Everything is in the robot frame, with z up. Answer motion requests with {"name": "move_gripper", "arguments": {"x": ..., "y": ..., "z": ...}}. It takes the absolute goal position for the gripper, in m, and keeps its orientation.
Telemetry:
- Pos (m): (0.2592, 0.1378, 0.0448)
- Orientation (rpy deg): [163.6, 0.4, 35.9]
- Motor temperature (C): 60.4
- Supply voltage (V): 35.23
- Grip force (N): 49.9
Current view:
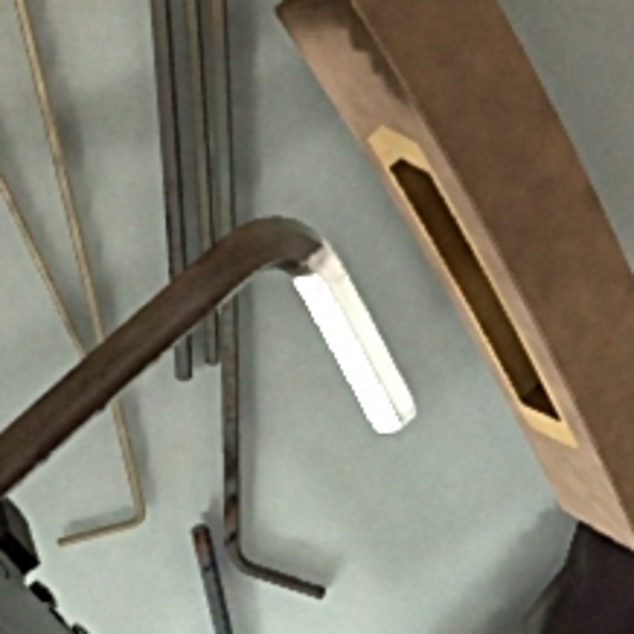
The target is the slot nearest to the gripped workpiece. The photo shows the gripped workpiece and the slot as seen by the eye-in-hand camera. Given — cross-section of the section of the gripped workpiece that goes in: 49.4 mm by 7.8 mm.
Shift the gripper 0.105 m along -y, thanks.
{"name": "move_gripper", "arguments": {"x": 0.2592, "y": 0.0328, "z": 0.0448}}
